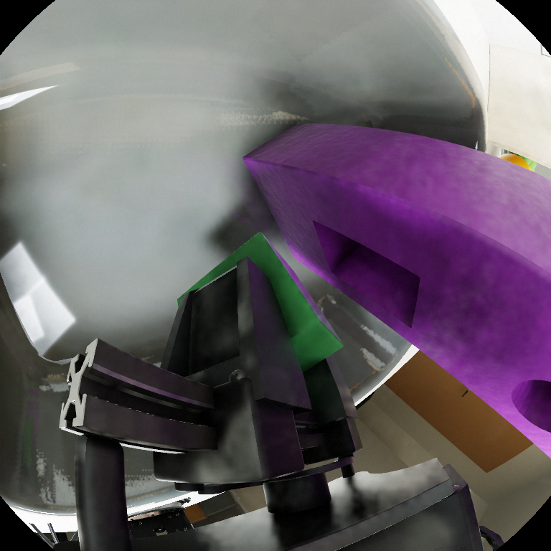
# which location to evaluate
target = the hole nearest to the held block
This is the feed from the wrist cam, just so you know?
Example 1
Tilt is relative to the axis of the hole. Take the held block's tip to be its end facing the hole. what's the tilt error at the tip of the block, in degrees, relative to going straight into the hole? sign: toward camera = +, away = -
+14°
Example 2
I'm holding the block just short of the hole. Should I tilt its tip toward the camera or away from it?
Away from the camera.
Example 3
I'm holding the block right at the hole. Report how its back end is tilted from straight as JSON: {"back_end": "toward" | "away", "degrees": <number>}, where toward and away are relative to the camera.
{"back_end": "away", "degrees": 14}
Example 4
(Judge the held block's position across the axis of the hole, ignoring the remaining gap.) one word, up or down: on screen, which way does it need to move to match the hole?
down
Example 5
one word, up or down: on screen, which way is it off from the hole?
up
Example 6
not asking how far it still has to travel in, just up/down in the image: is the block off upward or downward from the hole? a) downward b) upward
b
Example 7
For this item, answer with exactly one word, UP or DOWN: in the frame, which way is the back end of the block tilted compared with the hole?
UP
